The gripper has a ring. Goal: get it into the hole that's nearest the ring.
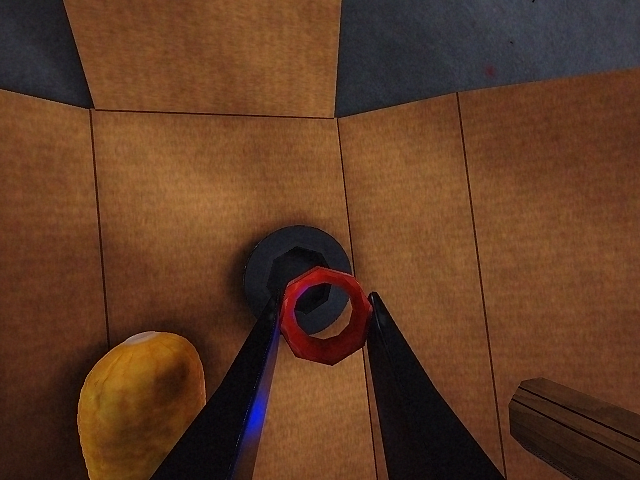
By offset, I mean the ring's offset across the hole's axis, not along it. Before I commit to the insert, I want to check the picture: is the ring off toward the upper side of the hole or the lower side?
It's off toward the lower side in the picture.
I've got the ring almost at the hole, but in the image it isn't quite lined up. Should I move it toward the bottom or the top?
top
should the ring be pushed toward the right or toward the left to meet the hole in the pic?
toward the left
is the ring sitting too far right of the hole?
yes
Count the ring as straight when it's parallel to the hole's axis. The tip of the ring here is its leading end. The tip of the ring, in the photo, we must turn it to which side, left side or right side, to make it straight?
left
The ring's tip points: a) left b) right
b
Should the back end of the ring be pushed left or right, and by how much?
Right, 12.9°
